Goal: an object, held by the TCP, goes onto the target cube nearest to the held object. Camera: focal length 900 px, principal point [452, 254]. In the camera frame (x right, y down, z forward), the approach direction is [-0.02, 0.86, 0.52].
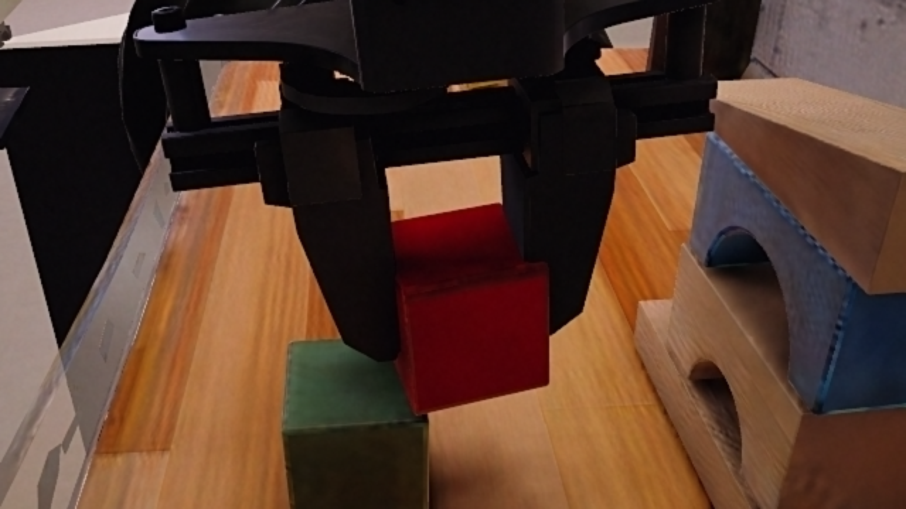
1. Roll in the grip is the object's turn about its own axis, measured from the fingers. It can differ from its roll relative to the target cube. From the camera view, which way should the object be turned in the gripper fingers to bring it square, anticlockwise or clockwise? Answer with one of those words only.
clockwise
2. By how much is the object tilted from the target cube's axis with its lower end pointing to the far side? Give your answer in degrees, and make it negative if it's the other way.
-1
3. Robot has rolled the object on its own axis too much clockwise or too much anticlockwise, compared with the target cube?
anticlockwise
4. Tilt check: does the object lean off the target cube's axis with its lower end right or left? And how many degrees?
right, 4 deg
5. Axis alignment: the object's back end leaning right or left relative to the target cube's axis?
left
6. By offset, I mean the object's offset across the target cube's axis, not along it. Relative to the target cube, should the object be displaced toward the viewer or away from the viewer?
Toward the viewer
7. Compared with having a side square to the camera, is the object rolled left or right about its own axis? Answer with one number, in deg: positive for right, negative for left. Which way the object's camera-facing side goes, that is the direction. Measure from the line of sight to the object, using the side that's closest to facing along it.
+15
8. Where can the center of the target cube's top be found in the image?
[354, 377]
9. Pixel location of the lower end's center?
[462, 361]
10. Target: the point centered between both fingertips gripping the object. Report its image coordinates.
[459, 318]
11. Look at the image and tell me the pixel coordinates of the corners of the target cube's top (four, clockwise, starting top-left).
[286, 338], [418, 331], [430, 421], [279, 431]
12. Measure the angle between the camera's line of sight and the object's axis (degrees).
53 deg
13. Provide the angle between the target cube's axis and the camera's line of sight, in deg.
51 deg
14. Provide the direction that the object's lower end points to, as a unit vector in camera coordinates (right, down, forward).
[0.05, 0.87, 0.50]
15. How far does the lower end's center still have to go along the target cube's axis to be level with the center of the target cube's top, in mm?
2.6 mm
